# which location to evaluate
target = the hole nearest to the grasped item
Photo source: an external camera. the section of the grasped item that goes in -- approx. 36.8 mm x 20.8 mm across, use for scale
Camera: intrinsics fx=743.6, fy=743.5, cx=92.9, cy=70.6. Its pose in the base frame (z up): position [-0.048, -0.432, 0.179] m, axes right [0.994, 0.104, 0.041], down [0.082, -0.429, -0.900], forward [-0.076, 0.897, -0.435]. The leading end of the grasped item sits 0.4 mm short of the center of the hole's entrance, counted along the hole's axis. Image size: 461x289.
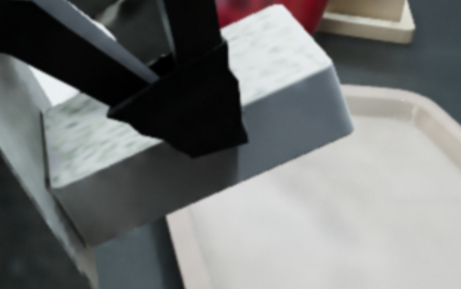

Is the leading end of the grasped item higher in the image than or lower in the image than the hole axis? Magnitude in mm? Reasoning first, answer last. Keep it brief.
Leading end at (63, 176), hole at (61, 175)
Gap along the axis ≈ 0.4 mm
Pushed straight in, it lands at (62, 177)
Its miss has a component of 2.1 px toward the bottom of the picture
Scale that way ≈ 3.86 px/mm
Offset = 2.1 / 3.86 = 0.5 mm
=> Lower, 0.5 mm
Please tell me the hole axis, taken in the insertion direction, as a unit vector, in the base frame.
[-0.86, -0.17, -0.48]
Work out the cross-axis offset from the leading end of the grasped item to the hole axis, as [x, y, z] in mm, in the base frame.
[-0.3, 0.4, 0.3]
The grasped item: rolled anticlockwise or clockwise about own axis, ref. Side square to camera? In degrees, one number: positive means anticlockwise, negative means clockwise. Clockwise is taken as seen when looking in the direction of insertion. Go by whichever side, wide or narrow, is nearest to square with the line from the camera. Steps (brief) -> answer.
Across its leading end, its midline runs from (45, 147) to (80, 204)
Square to the camera, that would run from (47, 140) to (80, 213)
So it's rolled about 35° anticlockwise
=> 35
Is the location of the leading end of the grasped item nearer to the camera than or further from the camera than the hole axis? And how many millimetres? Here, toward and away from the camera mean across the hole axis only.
Nearer, 0.2 mm
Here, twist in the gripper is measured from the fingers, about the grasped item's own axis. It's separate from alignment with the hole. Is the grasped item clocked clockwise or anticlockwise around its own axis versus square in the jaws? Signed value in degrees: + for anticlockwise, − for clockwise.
2
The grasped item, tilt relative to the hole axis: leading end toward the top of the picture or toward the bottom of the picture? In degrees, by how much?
Up, 1°
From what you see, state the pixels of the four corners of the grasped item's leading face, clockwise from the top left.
(41, 110), (74, 164), (88, 250), (50, 191)
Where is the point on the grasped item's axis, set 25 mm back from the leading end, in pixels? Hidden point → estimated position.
(150, 136)
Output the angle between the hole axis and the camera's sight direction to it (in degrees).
77°
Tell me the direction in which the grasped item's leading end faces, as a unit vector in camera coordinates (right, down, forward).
[-0.90, 0.43, 0.11]
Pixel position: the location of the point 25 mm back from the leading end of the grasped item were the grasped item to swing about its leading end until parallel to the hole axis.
(150, 135)
